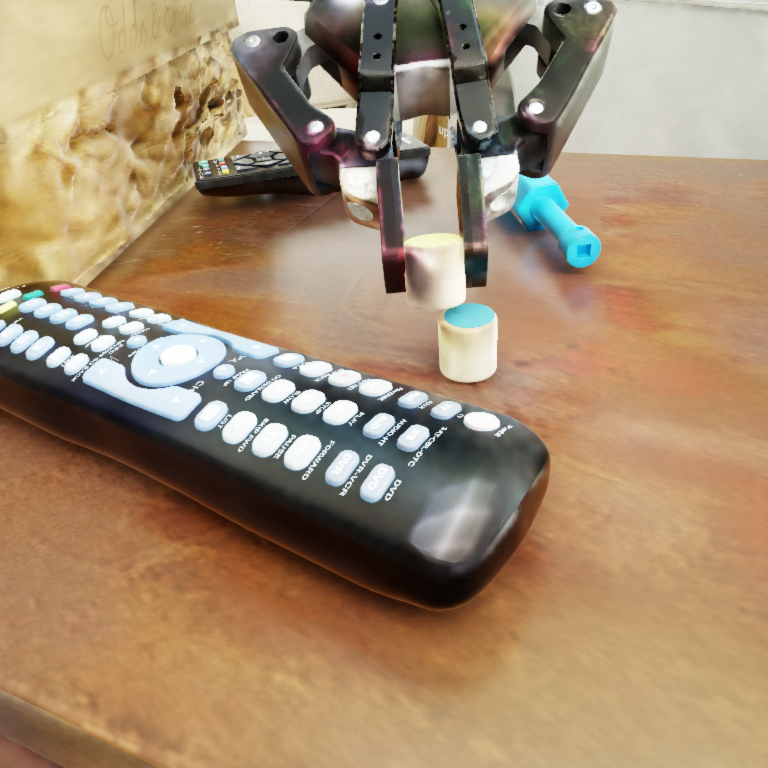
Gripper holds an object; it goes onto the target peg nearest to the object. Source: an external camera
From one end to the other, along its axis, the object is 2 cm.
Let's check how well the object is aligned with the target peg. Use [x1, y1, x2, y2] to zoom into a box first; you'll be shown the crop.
[350, 200, 530, 380]
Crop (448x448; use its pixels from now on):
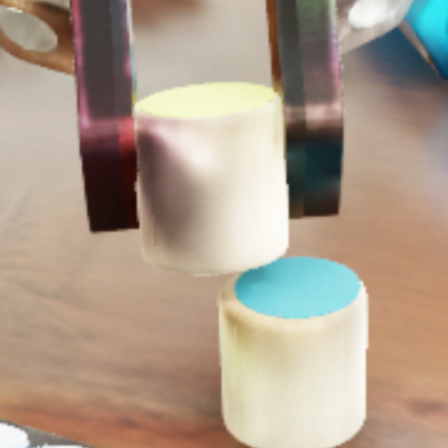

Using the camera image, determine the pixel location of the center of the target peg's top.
(291, 288)

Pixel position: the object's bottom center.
(215, 252)

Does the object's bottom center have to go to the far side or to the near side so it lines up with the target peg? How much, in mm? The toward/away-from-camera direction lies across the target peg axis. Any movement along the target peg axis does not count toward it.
near side, 5.8 mm

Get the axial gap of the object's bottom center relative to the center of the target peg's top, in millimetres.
2.5 mm

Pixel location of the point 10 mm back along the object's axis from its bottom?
(210, 175)

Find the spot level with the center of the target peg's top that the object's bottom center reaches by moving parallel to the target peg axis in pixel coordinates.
(216, 270)

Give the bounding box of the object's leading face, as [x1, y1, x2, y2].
[142, 229, 288, 277]

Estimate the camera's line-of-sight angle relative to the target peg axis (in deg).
62.2 deg

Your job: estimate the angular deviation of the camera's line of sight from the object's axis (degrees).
71.6 deg

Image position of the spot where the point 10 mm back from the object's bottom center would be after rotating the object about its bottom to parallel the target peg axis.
(212, 179)

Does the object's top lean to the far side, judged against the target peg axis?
yes

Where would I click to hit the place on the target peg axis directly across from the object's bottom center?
(291, 270)

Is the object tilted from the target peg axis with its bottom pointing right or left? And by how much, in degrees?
right, 1.2 deg
